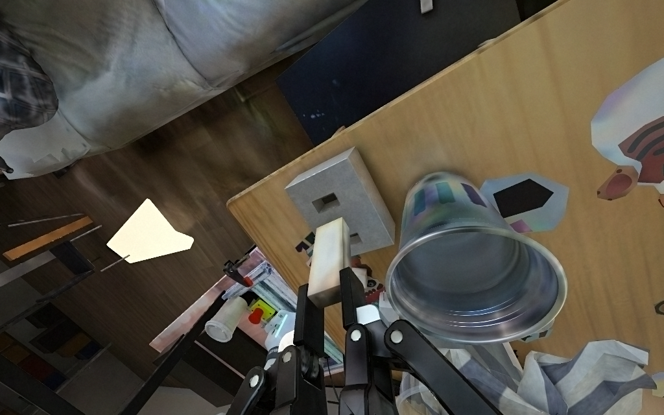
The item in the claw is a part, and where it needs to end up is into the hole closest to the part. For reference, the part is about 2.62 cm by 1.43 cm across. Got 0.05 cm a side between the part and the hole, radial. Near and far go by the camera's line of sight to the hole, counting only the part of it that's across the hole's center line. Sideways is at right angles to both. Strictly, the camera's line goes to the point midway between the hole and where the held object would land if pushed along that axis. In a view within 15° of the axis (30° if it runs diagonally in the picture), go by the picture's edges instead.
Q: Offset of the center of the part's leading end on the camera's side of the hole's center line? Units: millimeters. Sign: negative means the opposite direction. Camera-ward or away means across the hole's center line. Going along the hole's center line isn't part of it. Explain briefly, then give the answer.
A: Leading end at (332, 228), hole at (326, 203)
Gap along the axis ≈ 29.8 mm
Pushed straight in, it lands at (340, 212)
Its miss has a component of 0.9 px farther from the camera
Scale that way ≈ 0.84 px/mm
Offset = 0.9 / 0.84 = 1.1 mm
Final answer: -1.1

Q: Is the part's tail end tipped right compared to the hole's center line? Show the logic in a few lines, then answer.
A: Leading end at (332, 228)
50 mm back along its center line: (331, 268)
If it were straight, that would be at (315, 266)
The difference has a component of 14.5 px right
At about 1.4 px/mm, that's 14.5 / 1.4 = 10.4 mm
Its tail end leans asin(10.4 / 50) = 12° that way, so its leading end points left
Final answer: Yes

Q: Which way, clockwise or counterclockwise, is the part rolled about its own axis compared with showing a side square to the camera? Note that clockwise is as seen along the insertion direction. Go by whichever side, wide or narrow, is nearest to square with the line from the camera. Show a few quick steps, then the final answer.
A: Across its leading end, its midline runs from (320, 233) to (345, 222)
Square to the camera, that would run from (318, 227) to (347, 228)
So it's rolled about 30° counterclockwise
Final answer: Counterclockwise

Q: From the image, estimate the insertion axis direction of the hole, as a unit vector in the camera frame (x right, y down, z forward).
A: [0.25, -0.47, 0.84]

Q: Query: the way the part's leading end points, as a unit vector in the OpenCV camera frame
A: [0.03, -0.49, 0.87]

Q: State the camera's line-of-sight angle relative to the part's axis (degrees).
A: 34°
